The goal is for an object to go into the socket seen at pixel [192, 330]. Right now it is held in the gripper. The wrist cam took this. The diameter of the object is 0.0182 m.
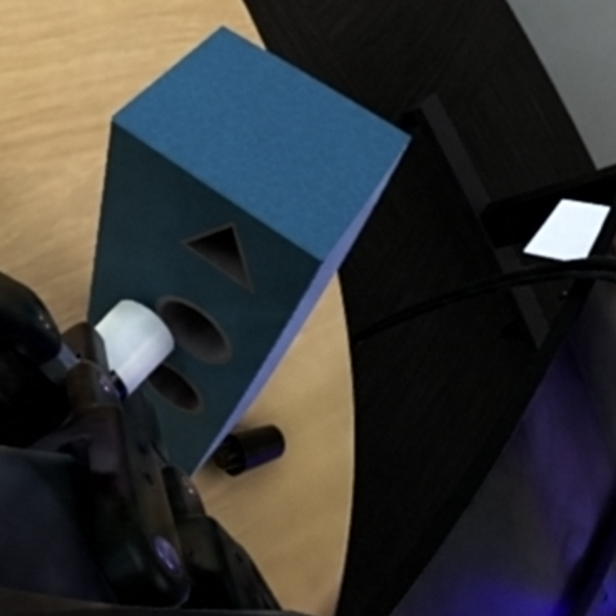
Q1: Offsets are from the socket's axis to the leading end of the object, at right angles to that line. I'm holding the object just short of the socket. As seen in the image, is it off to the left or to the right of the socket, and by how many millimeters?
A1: To the left, 9 mm

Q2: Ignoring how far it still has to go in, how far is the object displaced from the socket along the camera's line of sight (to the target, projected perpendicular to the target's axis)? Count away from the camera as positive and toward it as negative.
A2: +12 mm

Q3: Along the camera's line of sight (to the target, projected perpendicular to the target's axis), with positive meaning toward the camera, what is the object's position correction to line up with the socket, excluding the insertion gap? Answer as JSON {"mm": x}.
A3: {"mm": 12}
